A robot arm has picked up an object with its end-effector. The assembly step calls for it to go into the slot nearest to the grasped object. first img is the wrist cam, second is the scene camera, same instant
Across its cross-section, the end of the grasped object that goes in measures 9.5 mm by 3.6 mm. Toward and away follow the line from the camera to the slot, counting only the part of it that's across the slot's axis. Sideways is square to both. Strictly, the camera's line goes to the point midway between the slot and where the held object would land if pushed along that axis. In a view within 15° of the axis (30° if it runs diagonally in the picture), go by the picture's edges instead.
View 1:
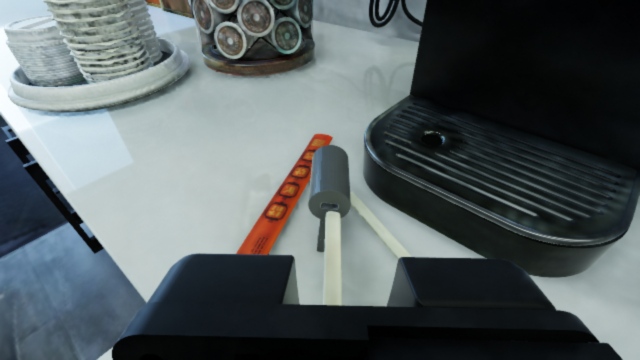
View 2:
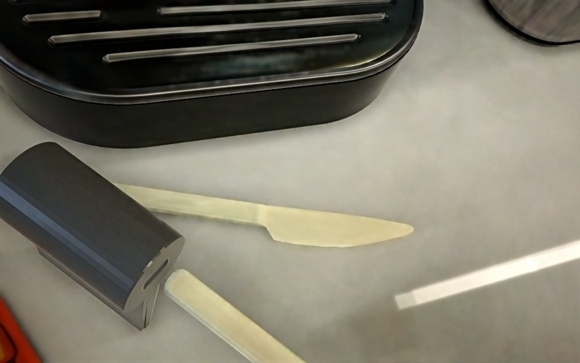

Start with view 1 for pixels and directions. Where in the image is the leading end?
[333, 212]
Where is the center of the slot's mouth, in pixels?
[329, 206]
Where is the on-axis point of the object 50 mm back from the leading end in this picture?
[332, 287]
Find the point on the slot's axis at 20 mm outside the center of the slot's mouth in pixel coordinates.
[329, 230]
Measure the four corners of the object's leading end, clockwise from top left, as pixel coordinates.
[326, 210], [340, 211], [339, 214], [325, 213]
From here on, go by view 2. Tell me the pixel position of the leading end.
[169, 276]
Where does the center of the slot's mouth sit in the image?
[155, 274]
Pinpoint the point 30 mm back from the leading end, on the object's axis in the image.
[248, 337]
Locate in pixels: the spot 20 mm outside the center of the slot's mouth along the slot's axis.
[209, 314]
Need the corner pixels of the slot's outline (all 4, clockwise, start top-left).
[168, 257], [167, 264], [143, 291], [143, 284]
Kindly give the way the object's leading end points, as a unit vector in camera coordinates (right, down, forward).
[-0.79, -0.61, 0.02]
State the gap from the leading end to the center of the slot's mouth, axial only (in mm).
3.3 mm
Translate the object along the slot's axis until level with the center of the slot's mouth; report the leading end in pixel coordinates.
[161, 270]
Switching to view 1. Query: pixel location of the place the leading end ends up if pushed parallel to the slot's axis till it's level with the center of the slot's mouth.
[333, 208]
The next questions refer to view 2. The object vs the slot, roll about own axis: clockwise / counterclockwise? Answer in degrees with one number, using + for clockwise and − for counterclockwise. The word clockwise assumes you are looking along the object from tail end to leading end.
+0.3
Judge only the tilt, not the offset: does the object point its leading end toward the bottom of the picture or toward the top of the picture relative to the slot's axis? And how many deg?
up, 1.2°
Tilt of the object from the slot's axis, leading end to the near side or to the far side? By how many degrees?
near side, 5.6°
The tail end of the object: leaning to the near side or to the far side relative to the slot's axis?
far side
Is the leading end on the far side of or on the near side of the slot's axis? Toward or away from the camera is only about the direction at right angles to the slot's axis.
far side
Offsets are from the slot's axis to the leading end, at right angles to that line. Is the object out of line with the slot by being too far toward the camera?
No
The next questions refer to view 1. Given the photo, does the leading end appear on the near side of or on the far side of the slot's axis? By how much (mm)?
far side, 2.2 mm
